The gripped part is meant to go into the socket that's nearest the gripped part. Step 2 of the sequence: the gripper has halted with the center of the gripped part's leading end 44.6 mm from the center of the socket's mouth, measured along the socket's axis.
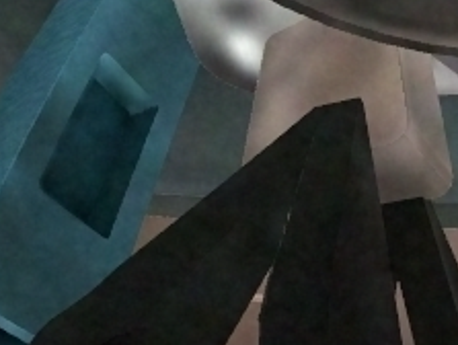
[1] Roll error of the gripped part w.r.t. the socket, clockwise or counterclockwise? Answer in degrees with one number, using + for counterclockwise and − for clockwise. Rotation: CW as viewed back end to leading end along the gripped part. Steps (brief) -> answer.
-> Across its leading end, its midline runs from [268, 199] to [288, 64]
Matched to the socket, that would run from [265, 197] to [290, 66]
So it's rolled about 2° counterclockwise
Final answer: 2
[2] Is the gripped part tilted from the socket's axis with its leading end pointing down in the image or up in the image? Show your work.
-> Leading end at [278, 126]
30 mm back along its center line: [396, 86]
If it were straight, that would be at [398, 95]
The difference has a component of 8.9 px up in the image
At about 4.78 px/mm, that's 8.9 / 4.78 = 1.9 mm
Its back end leans asin(1.9 / 30) = 4° that way, so its leading end points down in the image
Final answer: down
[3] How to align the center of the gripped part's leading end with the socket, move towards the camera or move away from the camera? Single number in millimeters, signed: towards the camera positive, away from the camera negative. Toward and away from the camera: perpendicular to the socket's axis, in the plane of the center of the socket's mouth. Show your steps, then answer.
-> Leading end at [278, 126], socket at [104, 141]
Gap along the axis ≈ 44.6 mm
Pushed straight in, it lands at [142, 158]
Its miss has a component of 33.1 px away from the camera
Scale that way ≈ 2.67 px/mm
Offset = 33.1 / 2.67 = 12.4 mm
Final answer: 12.4
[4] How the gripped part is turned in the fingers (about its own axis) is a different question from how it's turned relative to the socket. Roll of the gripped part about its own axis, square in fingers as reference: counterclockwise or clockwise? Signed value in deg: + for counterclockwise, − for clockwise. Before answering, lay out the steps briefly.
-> Across its leading end, its midline runs from [268, 199] to [288, 64]
Square in the fingers, that would run from [266, 198] to [289, 65]
So it's rolled about 1° counterclockwise
Final answer: 1
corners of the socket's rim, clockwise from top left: [104, 49], [159, 105], [107, 240], [36, 186]
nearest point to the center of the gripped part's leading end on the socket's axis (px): [242, 104]
